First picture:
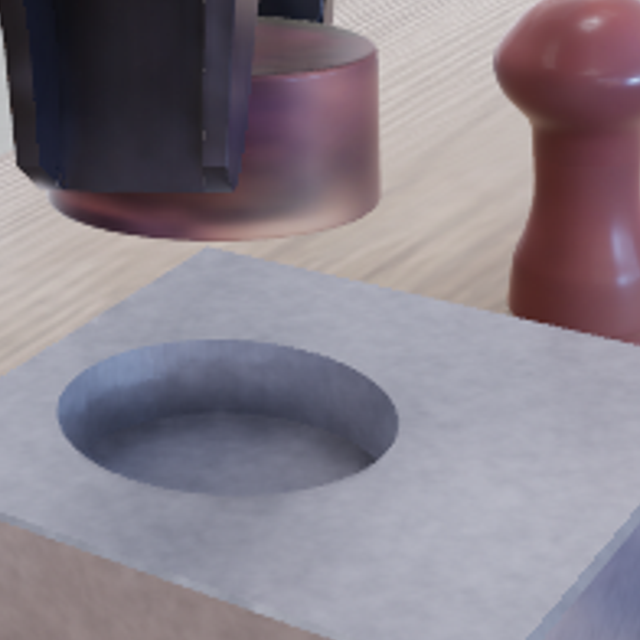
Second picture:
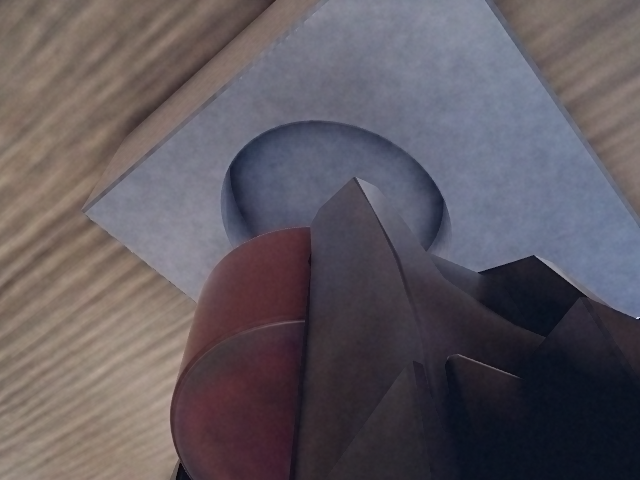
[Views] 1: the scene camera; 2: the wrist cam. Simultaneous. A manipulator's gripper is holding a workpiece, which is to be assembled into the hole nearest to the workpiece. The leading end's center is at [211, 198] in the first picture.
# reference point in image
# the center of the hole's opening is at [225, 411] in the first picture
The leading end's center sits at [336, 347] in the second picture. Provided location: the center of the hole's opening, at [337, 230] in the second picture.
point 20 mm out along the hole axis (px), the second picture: [337, 310]
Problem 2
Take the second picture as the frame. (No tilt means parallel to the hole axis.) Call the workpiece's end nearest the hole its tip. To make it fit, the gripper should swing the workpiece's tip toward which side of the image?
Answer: Right
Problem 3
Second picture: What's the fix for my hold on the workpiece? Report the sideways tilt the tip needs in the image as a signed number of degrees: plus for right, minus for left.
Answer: 2.9°
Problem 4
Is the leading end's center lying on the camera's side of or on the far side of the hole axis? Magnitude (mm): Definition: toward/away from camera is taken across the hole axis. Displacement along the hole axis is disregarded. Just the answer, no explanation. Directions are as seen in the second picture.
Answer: 0 mm
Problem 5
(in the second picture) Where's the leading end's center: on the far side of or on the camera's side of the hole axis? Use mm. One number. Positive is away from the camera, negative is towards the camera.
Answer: 0
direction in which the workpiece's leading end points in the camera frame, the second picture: [-0.02, -0.51, 0.86]
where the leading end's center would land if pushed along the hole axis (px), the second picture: [337, 229]
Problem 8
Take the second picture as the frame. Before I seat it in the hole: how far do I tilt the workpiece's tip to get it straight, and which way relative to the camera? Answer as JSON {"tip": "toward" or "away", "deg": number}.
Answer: {"tip": "toward", "deg": 5.4}
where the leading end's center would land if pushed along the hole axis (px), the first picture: [224, 410]
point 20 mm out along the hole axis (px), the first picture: [215, 259]
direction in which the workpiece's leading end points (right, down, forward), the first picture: [0.03, 0.96, 0.27]
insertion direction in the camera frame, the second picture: [0.03, -0.59, 0.81]
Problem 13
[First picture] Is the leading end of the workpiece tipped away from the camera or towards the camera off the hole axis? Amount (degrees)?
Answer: towards, 5.9°
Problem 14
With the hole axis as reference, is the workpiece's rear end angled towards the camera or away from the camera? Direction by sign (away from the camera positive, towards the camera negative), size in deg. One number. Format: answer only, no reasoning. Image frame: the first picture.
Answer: +5.9
